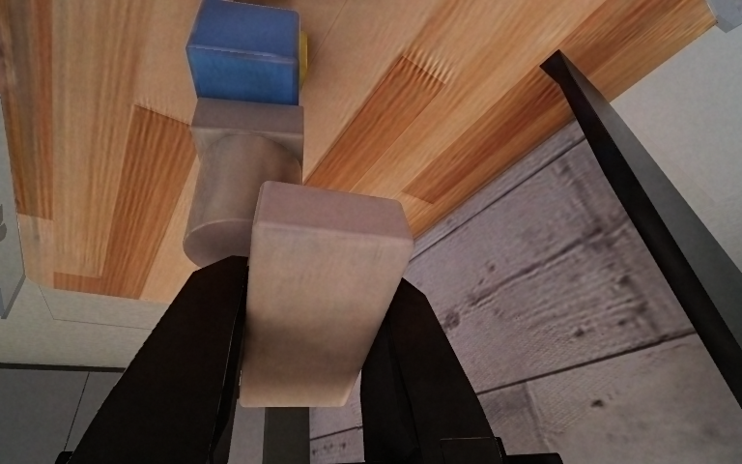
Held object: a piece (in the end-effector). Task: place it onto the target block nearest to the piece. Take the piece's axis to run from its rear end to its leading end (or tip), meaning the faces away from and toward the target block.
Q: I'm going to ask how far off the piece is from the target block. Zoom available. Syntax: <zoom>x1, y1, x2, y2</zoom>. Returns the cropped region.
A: <zoom>150, 34, 580, 464</zoom>
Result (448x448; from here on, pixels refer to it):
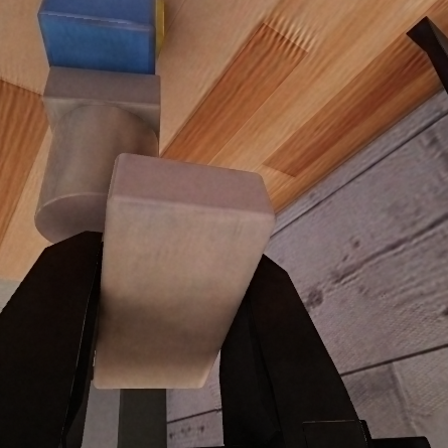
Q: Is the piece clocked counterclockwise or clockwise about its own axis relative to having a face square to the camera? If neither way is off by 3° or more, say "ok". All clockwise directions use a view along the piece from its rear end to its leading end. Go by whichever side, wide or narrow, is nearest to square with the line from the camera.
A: Clockwise
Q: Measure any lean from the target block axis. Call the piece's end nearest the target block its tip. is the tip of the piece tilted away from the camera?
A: yes
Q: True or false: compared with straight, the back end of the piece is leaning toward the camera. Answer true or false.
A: true
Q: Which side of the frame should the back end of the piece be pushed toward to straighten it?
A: Right
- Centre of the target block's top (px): [98, 228]
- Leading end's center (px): [169, 266]
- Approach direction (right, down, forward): [-0.11, -0.82, 0.56]
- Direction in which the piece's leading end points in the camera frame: [-0.13, -0.63, 0.77]
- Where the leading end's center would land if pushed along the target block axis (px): [168, 228]
